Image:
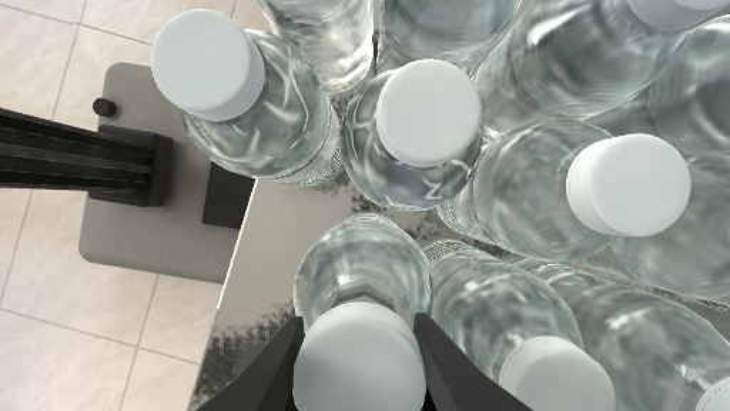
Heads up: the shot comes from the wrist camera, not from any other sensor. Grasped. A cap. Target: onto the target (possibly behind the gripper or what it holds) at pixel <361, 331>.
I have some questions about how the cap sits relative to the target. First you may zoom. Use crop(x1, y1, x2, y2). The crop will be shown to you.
crop(250, 221, 440, 411)
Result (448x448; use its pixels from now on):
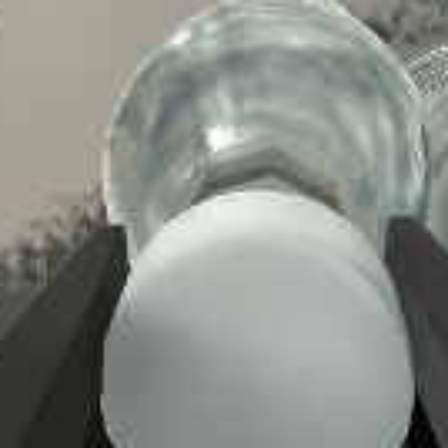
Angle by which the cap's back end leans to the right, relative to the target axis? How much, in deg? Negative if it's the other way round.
0
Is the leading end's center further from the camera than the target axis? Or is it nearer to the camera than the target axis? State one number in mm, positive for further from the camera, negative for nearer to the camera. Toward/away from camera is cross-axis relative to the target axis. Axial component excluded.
1.5
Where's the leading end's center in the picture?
(259, 329)
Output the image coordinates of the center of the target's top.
(262, 260)
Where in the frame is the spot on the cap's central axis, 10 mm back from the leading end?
(257, 370)
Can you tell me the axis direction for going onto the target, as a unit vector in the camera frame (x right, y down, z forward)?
[0.01, -0.01, 1.00]
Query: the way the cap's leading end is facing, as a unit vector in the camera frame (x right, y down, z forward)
[0.01, -0.04, 1.00]
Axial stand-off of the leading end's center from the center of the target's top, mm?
19.3 mm
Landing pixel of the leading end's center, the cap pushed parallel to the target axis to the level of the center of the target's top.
(263, 273)
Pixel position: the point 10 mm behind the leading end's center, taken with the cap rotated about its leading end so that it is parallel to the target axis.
(257, 367)
